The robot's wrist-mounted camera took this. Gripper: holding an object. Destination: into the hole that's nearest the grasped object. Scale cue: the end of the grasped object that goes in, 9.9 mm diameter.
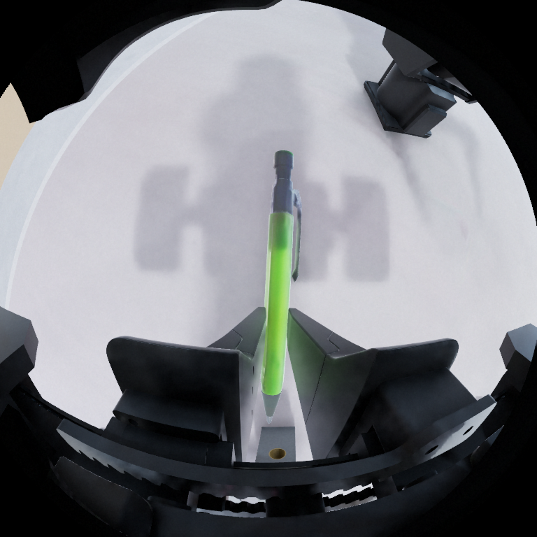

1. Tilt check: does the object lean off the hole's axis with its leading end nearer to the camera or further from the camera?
Further
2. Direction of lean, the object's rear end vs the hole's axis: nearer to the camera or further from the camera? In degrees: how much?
2 deg nearer
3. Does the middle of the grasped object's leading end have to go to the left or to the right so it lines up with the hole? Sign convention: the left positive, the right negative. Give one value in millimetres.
-4
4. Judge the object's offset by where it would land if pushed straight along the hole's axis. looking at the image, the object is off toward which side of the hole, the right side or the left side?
the left side
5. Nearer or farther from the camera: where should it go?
farther
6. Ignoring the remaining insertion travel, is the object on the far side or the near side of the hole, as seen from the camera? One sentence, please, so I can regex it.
It is on the near side.
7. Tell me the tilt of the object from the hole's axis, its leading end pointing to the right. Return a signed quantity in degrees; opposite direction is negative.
-6
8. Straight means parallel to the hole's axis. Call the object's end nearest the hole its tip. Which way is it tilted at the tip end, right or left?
left
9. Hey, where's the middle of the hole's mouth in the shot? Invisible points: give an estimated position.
(277, 453)
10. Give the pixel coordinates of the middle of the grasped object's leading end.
(269, 424)
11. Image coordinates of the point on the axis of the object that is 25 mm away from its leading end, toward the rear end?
(271, 391)
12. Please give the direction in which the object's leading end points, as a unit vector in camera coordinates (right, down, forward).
[-0.05, 1.00, 0.01]
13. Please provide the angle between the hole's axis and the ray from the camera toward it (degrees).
43
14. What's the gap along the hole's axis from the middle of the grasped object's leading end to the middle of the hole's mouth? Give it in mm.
32 mm
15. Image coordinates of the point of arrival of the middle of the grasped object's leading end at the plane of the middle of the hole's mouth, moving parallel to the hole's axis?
(271, 457)
